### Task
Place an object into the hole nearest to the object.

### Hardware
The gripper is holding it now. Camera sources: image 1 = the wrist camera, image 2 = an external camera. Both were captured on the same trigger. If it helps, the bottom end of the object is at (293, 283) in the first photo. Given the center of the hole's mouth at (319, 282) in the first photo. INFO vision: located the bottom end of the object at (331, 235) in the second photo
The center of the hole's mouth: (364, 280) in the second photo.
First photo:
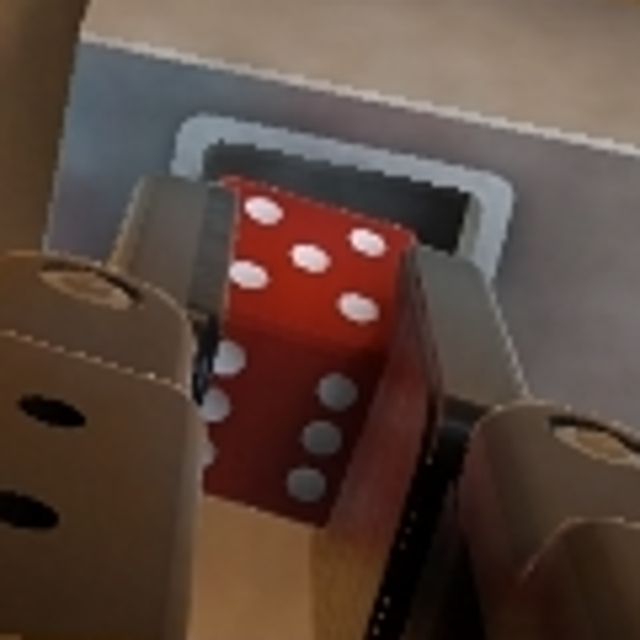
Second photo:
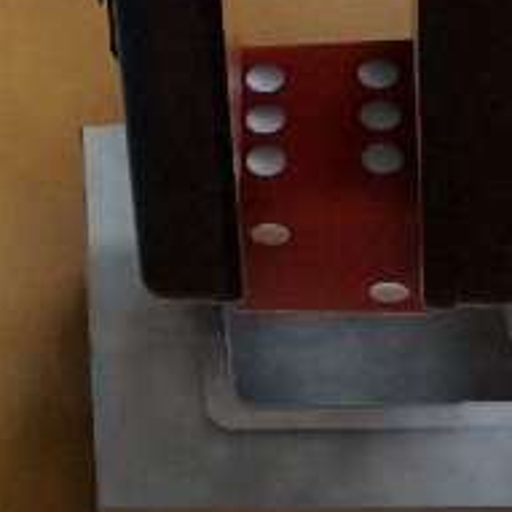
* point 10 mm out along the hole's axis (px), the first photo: (307, 374)
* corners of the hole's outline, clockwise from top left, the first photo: (204, 136), (488, 195), (429, 422), (158, 365)
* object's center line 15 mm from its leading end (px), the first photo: (266, 417)
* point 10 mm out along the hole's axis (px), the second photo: (365, 214)
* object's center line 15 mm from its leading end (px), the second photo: (322, 120)
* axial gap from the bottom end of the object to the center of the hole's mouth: 3.5 mm
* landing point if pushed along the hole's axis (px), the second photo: (332, 258)
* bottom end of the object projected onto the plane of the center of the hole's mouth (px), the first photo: (297, 253)
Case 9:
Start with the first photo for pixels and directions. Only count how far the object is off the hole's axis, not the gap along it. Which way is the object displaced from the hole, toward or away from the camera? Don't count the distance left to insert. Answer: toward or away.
toward
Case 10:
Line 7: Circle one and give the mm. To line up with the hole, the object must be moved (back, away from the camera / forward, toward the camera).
Back, away from the camera, 2.3 mm
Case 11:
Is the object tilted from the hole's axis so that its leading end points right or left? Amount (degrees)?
right, 1°
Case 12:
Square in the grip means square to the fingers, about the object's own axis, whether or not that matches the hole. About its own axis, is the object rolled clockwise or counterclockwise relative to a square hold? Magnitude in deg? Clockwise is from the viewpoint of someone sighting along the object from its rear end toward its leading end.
counterclockwise, 1°
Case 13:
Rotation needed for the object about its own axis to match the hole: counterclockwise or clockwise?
counterclockwise
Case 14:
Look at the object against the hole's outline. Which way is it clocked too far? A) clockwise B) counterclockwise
A
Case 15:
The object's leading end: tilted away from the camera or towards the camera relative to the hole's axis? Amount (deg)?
away, 3°
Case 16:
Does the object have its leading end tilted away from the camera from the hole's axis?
yes
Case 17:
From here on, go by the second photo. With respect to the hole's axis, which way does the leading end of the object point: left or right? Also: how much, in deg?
right, 2°
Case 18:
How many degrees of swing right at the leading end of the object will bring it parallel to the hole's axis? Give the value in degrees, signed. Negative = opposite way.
-2
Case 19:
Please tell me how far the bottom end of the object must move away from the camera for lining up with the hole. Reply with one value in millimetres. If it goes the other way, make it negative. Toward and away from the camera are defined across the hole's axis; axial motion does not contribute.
-2.0
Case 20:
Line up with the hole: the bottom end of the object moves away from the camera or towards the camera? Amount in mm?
towards, 2.0 mm
